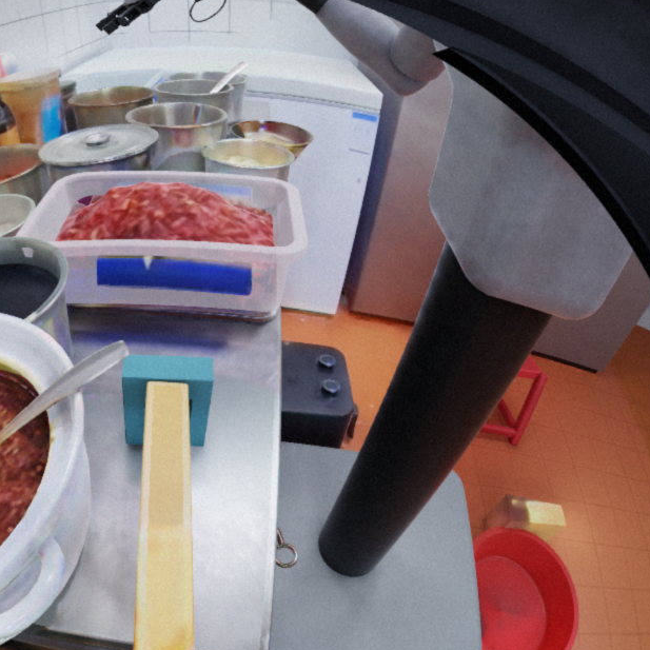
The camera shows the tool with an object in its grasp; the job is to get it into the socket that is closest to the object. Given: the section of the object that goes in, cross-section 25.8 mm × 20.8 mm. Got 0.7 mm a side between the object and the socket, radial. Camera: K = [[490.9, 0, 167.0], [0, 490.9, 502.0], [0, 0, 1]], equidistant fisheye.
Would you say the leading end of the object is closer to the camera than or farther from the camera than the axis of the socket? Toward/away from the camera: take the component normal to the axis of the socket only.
Closer
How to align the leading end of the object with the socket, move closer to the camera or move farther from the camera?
Farther
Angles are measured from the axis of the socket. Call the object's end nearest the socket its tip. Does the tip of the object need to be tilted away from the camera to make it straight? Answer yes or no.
no
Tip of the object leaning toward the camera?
No
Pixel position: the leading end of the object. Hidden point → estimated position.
(166, 393)
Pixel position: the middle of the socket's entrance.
(171, 409)
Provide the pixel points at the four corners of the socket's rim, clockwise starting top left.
(150, 397), (192, 398), (190, 420), (150, 419)
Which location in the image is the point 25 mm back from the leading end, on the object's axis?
(166, 421)
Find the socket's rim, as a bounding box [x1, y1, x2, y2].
[150, 397, 192, 420]
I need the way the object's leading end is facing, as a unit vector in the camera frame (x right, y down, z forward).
[0.01, -0.82, 0.58]
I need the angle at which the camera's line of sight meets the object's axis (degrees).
42
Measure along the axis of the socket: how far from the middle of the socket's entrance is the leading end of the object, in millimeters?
1.8 mm
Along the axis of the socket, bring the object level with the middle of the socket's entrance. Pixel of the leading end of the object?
(166, 391)
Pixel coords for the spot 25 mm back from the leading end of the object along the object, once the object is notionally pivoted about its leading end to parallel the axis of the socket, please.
(165, 423)
